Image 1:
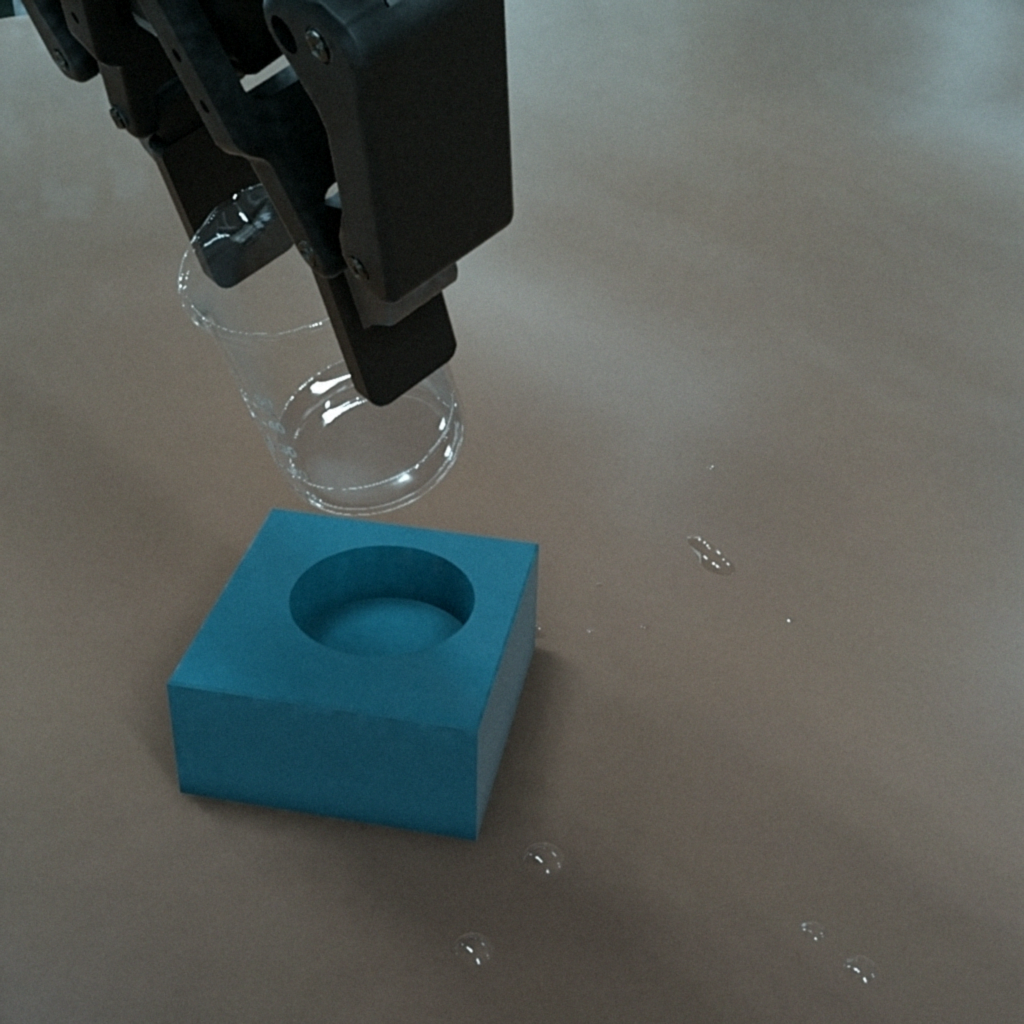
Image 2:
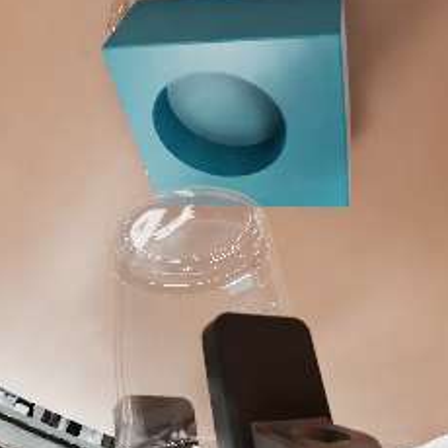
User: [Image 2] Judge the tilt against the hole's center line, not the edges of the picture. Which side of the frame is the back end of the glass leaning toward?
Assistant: Right
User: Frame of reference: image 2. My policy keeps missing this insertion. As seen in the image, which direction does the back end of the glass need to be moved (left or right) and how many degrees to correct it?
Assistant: Left, 22 degrees
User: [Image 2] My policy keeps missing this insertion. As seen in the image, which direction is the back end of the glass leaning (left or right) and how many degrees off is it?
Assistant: Right, 22 degrees
